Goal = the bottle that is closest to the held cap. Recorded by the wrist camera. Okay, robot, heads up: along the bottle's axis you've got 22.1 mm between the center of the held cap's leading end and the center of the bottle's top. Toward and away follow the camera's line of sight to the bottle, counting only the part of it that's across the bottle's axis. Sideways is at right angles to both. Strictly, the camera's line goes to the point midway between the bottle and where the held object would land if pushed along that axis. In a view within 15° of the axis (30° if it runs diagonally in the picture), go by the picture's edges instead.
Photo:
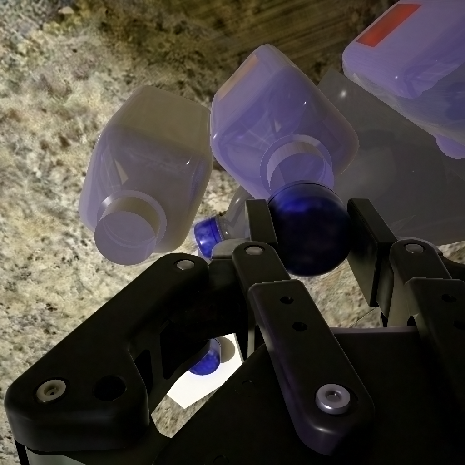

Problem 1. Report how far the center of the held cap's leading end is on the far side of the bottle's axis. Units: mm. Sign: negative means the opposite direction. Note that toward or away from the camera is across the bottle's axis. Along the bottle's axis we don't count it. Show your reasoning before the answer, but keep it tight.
Leading end at [302, 219], bottle at [302, 183]
Gap along the axis ≈ 22.1 mm
Pushed straight on, it lands at [293, 196]
Its miss has a component of 8.5 px away from the camera
Scale that way ≈ 2.25 px/mm
Offset = 8.5 / 2.25 = 3.8 mm
Answer: 3.8
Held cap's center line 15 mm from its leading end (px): [309, 237]
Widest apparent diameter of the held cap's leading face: 84 px
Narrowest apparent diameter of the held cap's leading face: 75 px
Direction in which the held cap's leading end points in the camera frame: [-0.02, -0.43, 0.90]
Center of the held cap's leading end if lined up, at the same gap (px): [311, 205]
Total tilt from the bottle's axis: 1°
